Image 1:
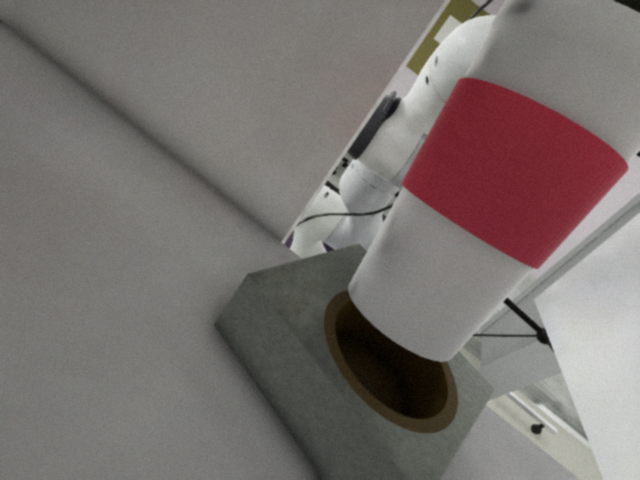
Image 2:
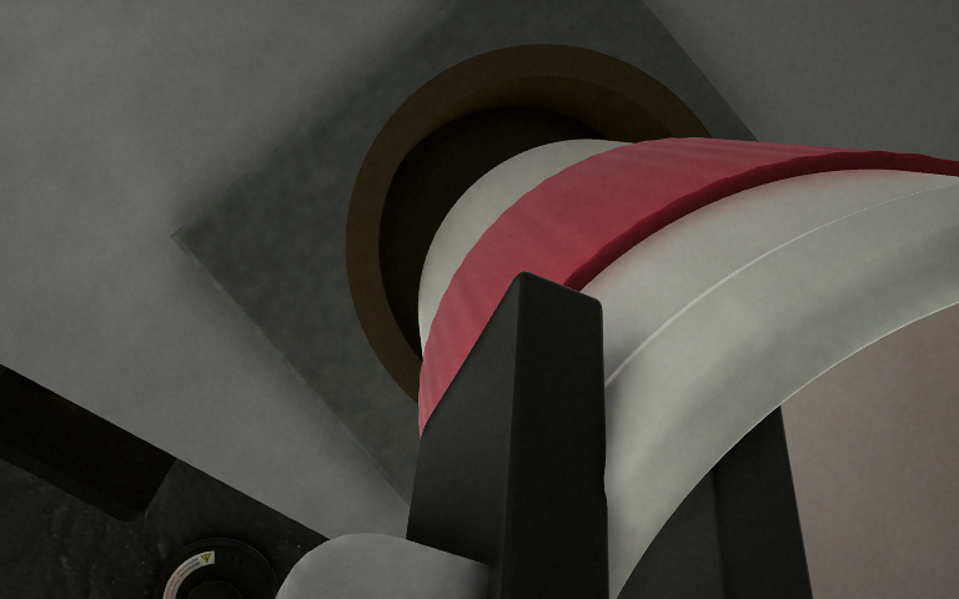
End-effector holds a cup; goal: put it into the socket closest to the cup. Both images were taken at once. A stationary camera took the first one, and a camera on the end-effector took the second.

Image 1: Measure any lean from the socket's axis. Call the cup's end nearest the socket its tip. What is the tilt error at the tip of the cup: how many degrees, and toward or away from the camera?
11° toward the camera
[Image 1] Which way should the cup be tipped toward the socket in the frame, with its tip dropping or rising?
rising
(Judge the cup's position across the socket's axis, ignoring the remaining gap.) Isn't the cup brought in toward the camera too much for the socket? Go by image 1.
No
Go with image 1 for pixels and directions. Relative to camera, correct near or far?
Near
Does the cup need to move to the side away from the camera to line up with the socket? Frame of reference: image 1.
No
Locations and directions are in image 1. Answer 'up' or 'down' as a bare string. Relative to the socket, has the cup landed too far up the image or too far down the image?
up
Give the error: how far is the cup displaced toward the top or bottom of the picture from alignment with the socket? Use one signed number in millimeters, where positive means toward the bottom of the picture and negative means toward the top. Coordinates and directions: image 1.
-10.8 mm
